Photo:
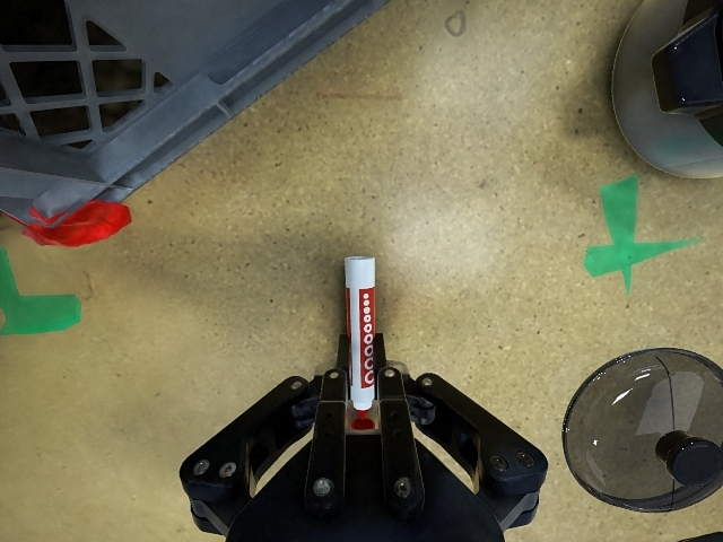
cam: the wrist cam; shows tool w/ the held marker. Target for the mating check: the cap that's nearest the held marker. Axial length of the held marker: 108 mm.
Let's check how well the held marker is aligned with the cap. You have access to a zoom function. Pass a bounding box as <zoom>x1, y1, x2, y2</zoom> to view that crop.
<zoom>290, 360, 410, 480</zoom>
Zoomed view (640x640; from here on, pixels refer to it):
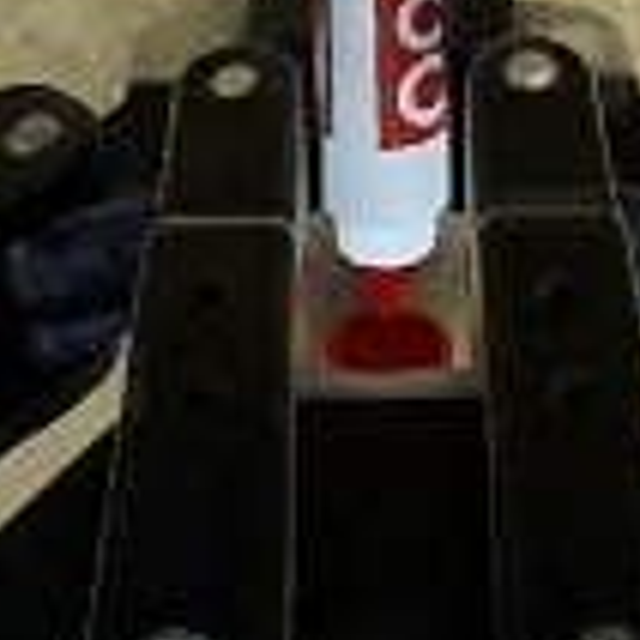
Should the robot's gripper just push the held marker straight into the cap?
Not yet. Move the held marker 1.6 mm away from the camera. Then push it straight in.
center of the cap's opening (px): (388, 345)
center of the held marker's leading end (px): (387, 309)
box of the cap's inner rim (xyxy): [336, 311, 441, 381]
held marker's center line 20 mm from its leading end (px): (384, 161)
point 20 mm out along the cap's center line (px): (384, 199)
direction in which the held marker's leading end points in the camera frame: [0.02, 0.99, 0.16]
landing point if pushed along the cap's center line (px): (388, 354)
